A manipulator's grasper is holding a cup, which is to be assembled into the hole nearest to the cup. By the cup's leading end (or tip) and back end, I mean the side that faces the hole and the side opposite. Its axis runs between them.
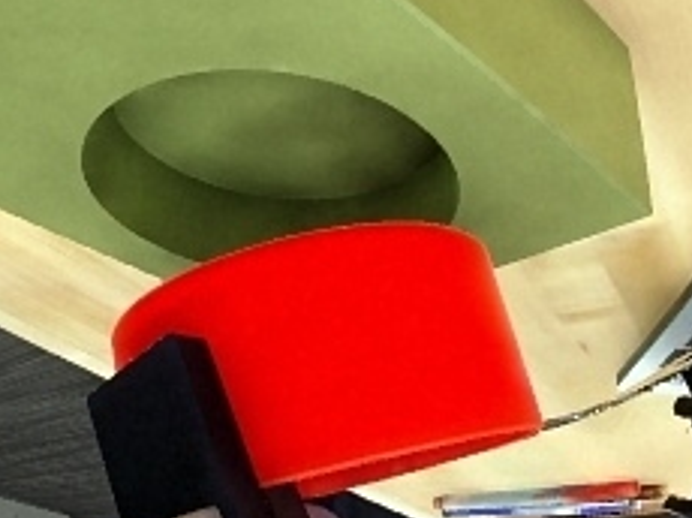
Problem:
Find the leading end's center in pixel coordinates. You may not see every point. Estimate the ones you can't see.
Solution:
[298, 295]
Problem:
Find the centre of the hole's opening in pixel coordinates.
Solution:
[268, 192]
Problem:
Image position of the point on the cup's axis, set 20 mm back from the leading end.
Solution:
[323, 399]
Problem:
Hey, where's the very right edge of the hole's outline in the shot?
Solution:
[455, 215]
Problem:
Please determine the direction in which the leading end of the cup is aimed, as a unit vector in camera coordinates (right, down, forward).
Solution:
[-0.22, -0.94, 0.25]
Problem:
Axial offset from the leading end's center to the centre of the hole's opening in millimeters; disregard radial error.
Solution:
20 mm
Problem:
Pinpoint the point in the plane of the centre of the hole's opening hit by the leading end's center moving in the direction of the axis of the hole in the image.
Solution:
[308, 203]
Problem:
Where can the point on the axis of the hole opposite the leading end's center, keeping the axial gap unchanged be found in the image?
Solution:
[256, 284]
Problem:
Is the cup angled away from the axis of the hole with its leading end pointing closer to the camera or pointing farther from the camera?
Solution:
closer
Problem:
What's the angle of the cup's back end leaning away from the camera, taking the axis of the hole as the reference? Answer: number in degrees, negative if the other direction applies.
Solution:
+8
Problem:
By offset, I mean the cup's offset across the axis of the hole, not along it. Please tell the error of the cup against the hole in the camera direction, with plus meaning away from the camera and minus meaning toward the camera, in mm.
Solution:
+2 mm
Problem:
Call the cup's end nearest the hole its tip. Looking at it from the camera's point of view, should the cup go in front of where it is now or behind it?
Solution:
front
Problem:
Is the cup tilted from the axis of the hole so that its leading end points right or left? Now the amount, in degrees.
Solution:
19° left
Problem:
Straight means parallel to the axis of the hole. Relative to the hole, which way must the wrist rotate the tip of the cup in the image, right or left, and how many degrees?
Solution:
Right, 19 degrees
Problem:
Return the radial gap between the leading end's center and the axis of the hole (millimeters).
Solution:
8
